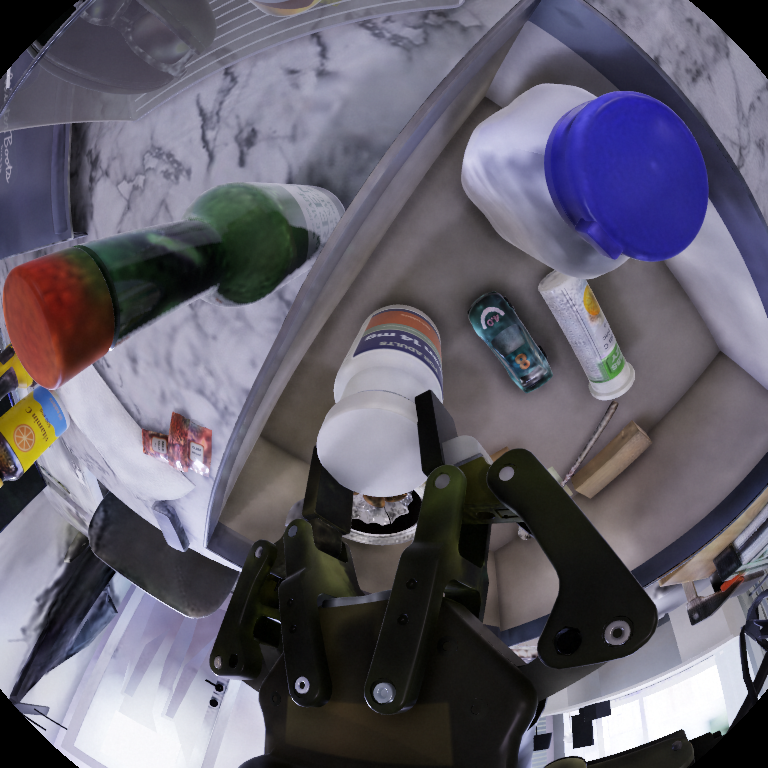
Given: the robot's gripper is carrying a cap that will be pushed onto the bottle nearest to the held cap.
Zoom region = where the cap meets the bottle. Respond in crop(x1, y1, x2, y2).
crop(320, 330, 490, 500)
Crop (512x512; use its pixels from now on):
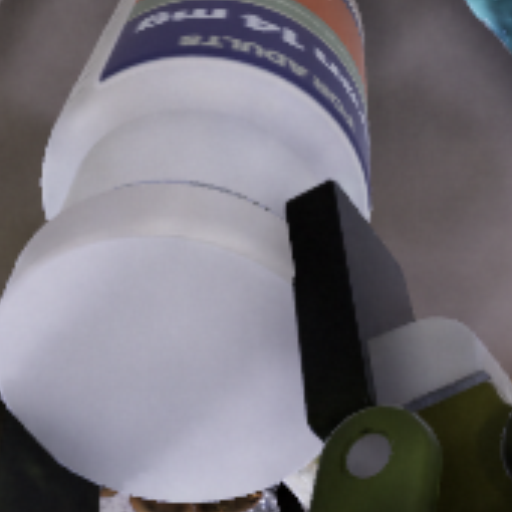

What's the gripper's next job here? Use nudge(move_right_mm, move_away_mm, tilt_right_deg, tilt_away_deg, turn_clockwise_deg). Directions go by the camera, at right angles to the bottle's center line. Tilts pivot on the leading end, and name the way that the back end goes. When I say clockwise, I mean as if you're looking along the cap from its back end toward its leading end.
nudge(0.0, -1.7, 0, 1, 0)

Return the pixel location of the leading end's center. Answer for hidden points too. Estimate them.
x=176, y=331

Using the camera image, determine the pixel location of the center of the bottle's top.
x=181, y=308

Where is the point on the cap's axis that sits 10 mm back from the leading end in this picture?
x=166, y=380

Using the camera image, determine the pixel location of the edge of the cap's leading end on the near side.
x=207, y=186

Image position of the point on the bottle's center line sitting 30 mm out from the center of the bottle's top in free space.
x=146, y=470

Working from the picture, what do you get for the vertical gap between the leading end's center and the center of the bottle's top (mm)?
3.0 mm

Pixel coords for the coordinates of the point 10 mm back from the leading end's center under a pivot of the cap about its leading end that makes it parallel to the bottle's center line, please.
x=165, y=381

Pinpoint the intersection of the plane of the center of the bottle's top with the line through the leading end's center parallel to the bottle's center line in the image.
x=179, y=317

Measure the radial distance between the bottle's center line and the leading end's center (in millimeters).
1.7 mm
